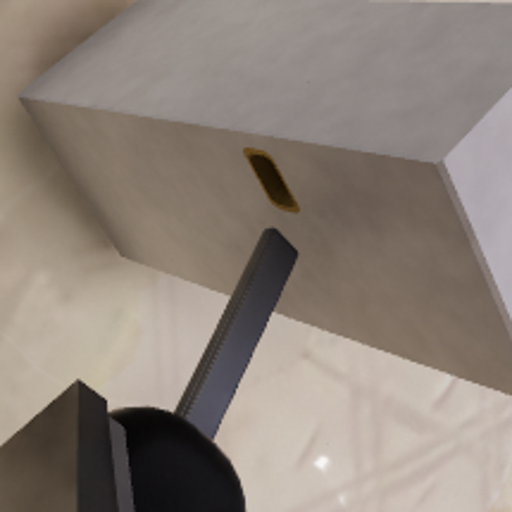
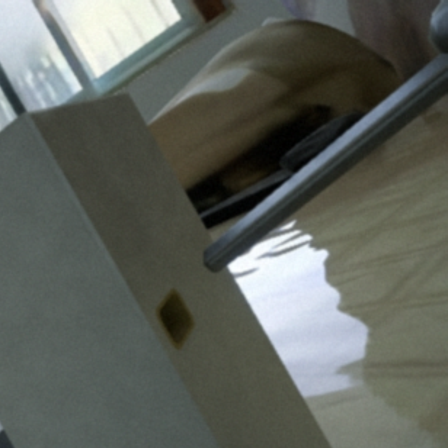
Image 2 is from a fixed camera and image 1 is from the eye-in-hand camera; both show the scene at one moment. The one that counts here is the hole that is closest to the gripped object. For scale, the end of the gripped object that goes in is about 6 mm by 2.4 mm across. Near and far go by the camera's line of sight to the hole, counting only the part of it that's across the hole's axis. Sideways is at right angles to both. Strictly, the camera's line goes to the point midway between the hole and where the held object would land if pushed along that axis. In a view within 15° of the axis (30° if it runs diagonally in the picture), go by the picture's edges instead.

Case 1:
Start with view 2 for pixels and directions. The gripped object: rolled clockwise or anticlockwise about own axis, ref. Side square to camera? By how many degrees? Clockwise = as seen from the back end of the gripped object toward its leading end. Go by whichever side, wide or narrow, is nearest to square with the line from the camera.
15° anticlockwise
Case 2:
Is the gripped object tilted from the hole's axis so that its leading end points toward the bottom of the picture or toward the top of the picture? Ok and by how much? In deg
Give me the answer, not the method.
20° down
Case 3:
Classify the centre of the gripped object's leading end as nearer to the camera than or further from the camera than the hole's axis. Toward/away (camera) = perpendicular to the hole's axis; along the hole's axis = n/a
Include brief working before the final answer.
View 2: leading end at (207,264), hole at (176,317)
View 1: leading end at (282,239), hole at (271,180)
Let g be the gap along the axis, d the offset away from view 2's camera, and s the offset downward in view 2
s ≈ -5.6 mm
In view 2 it looks 6.2 mm out along the axis: 0.93 g + 0.36 d + 0.01 s = 6.2
In view 1 it looks 6.7 mm across the axis (down is positive): 0.71 d - 0.71 s = 6.7
Solving: g = 5.2 mm, d = 3.8 mm
Answer: Further
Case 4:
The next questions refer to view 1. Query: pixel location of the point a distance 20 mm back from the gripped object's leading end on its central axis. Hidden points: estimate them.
(223,363)
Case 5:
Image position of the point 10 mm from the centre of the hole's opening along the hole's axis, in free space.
(221,228)
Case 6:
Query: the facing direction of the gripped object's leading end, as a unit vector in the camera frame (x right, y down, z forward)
[0.38, -0.74, 0.56]
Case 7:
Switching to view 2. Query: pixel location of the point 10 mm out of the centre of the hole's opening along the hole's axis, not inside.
(256,292)
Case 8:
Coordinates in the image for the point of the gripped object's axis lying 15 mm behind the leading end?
(314,177)
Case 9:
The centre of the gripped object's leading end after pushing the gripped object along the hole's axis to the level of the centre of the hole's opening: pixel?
(169,278)
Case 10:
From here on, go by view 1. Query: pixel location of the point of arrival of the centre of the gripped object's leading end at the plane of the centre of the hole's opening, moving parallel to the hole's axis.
(308,214)
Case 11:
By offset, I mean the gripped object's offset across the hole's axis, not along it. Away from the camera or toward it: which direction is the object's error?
Toward the camera.
